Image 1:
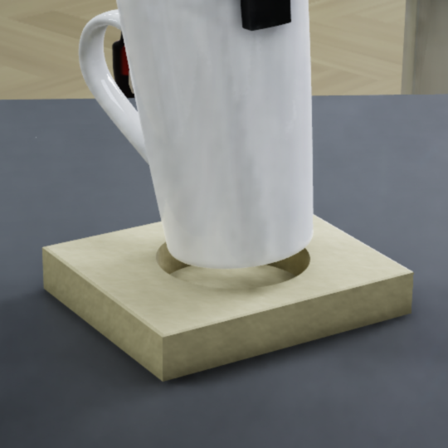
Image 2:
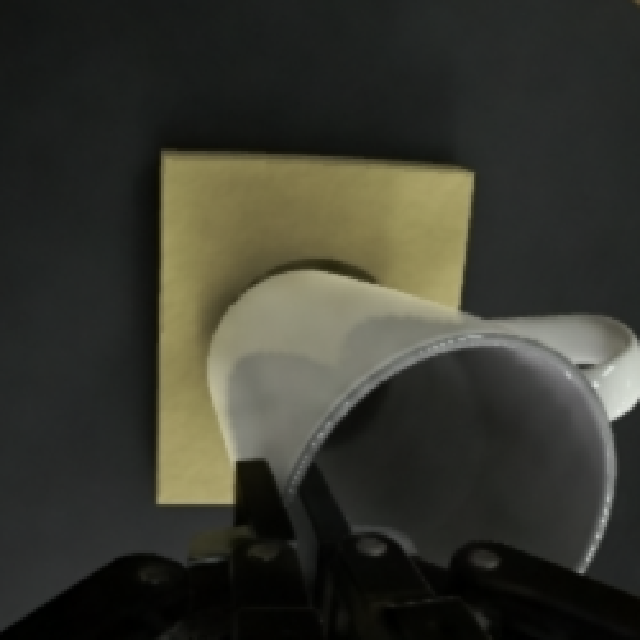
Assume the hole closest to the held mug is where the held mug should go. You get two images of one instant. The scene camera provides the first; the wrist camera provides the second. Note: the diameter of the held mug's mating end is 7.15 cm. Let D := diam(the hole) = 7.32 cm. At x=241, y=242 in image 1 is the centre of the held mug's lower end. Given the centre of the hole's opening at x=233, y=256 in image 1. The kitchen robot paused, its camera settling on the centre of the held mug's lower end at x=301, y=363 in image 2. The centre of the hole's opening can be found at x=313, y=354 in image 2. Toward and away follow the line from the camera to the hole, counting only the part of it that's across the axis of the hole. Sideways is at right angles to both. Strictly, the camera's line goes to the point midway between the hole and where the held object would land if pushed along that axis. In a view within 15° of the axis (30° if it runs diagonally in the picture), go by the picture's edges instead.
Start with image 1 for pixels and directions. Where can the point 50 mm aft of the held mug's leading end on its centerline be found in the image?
x=229, y=140
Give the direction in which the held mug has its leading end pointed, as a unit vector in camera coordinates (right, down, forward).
[0.07, 0.91, 0.40]
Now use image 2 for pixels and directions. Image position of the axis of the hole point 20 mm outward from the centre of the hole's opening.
x=324, y=374
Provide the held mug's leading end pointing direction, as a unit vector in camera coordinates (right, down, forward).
[-0.11, -0.31, 0.95]
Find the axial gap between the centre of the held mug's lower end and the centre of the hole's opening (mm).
9.6 mm
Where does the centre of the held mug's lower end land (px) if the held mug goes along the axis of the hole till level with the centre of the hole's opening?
x=296, y=354
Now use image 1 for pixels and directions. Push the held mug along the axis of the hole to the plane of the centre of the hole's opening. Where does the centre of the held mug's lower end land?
x=240, y=261
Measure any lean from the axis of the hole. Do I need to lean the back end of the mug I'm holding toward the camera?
Yes.
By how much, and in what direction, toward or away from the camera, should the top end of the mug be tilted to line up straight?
2° toward the camera
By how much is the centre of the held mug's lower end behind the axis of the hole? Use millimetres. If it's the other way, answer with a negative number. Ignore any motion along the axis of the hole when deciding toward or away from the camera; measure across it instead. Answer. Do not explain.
-5.2
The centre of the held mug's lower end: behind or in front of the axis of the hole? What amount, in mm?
In front, 5.2 mm
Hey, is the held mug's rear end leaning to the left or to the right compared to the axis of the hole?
Left
